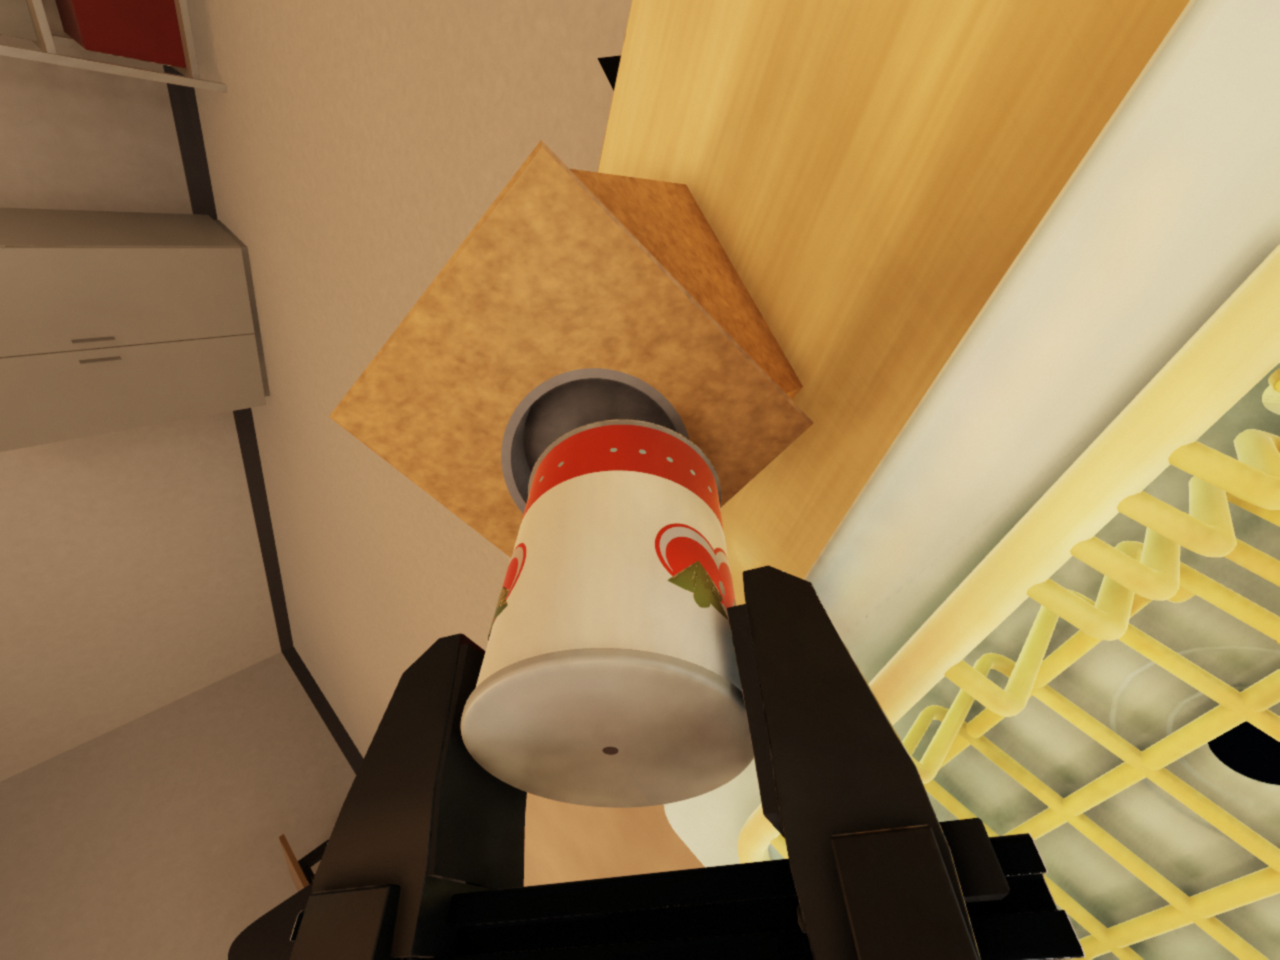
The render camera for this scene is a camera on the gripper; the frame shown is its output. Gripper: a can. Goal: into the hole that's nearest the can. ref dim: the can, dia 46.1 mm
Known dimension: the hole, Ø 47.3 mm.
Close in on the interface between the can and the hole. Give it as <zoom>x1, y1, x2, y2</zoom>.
<zoom>340, 160, 1020, 840</zoom>
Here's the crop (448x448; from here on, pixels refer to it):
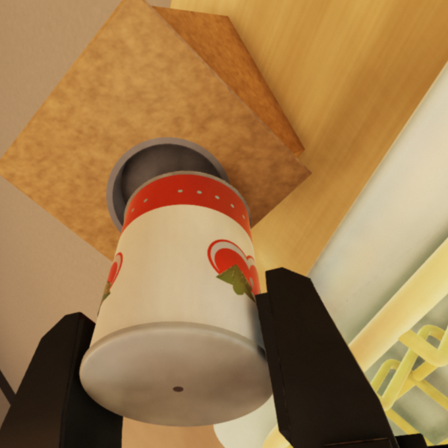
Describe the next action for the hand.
Tilt the can's tail end 17° to the near side, pivoting on its leading end. Shift the can 8.4 mm left and 0.8 mm to the near side. Then slide it straight in.
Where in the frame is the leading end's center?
(187, 224)
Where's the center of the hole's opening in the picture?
(169, 200)
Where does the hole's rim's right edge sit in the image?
(224, 208)
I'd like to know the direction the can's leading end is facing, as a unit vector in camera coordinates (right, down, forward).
[0.02, -0.62, 0.79]
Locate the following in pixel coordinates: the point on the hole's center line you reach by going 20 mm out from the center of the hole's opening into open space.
(165, 218)
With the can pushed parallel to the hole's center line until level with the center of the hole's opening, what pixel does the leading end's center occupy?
(188, 204)
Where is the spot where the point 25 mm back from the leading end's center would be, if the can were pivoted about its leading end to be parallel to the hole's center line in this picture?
(185, 257)
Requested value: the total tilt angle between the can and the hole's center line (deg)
17
